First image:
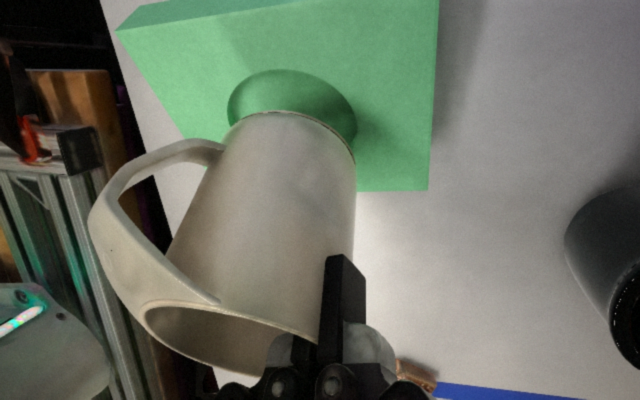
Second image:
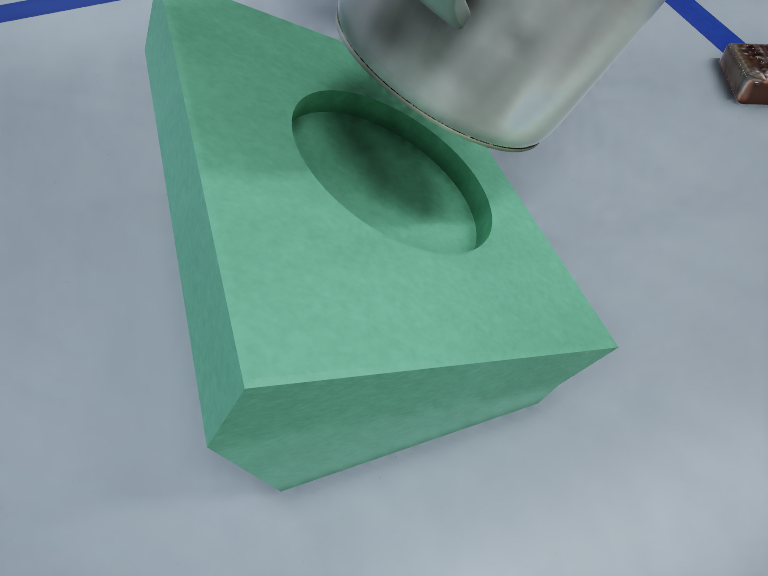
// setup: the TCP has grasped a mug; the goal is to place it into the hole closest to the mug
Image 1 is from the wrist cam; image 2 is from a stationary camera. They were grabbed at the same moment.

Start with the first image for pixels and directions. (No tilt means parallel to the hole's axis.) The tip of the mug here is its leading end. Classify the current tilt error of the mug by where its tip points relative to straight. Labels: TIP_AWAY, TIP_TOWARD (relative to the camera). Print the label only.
TIP_AWAY

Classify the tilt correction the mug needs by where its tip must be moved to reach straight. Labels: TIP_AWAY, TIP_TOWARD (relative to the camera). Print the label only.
TIP_TOWARD

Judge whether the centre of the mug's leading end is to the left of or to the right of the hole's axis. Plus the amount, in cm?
0.4 cm right

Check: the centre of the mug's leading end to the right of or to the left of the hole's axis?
right

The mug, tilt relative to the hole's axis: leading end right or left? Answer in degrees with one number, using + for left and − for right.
0

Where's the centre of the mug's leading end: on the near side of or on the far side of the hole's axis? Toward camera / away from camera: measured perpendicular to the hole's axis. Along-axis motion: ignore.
near side
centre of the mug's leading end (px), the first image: (289, 165)
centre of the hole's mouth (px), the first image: (292, 128)
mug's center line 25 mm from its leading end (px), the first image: (280, 198)
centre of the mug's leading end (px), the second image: (443, 74)
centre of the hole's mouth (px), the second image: (400, 165)
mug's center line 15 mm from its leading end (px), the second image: (470, 29)
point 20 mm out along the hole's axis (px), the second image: (430, 120)
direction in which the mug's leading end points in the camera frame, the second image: [-0.45, 0.60, 0.66]
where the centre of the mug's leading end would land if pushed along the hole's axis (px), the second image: (392, 155)
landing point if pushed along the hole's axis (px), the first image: (299, 126)

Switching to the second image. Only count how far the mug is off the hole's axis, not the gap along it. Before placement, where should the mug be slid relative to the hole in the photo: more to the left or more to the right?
It should be slid more to the right.

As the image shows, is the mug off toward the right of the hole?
No
